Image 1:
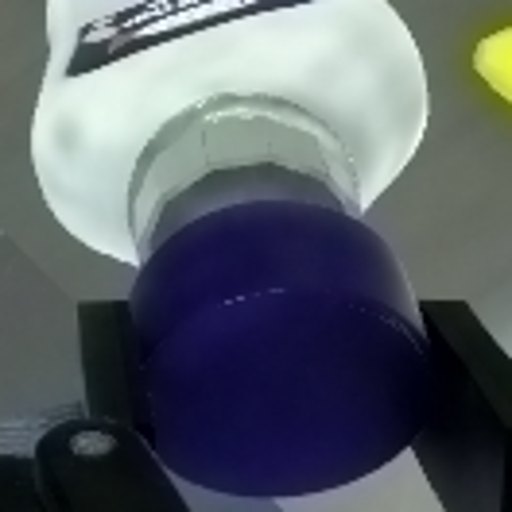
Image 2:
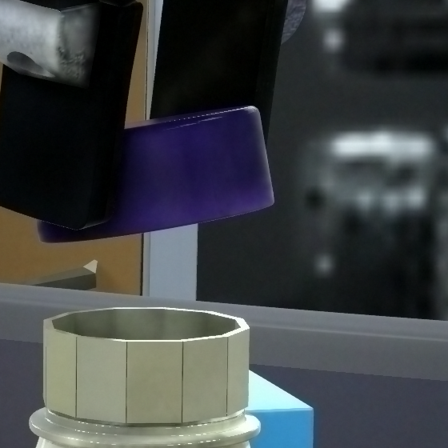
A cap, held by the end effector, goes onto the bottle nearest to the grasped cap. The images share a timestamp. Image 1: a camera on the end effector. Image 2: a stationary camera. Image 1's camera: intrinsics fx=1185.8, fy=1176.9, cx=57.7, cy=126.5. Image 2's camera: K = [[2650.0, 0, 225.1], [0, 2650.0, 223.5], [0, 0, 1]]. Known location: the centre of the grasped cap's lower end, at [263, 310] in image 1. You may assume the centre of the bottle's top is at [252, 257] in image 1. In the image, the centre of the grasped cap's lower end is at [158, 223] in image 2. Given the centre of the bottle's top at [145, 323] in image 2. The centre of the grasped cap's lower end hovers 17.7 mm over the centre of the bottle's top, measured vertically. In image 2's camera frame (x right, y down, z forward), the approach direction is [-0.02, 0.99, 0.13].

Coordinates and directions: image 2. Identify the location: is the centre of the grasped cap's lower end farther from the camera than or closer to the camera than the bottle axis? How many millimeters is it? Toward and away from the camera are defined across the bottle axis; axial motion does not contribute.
0.6 mm closer

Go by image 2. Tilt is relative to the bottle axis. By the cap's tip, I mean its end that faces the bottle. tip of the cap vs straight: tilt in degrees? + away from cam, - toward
-4°

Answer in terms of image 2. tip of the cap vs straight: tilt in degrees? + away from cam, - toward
-4°

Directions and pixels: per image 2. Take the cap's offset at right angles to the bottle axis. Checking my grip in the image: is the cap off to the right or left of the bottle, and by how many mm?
Right, 1.9 mm

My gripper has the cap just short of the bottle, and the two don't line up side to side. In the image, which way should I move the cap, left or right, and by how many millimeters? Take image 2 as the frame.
Left, 1.9 mm

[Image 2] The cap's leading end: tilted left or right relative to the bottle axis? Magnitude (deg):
11° right

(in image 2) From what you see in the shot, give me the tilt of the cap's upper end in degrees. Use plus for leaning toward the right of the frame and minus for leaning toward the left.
-11°

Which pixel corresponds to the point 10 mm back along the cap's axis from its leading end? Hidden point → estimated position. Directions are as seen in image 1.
[274, 362]

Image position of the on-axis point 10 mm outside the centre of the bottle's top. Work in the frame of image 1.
[260, 292]

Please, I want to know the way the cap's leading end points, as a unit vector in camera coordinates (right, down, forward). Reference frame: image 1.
[-0.01, -0.58, 0.81]

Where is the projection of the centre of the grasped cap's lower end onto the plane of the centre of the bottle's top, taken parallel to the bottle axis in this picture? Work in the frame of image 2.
[156, 324]

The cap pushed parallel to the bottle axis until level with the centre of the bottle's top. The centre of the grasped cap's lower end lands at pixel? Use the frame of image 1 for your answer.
[249, 247]

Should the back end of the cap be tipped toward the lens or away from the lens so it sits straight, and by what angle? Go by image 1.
Toward the lens, 11°

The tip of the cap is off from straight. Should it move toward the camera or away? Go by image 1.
away
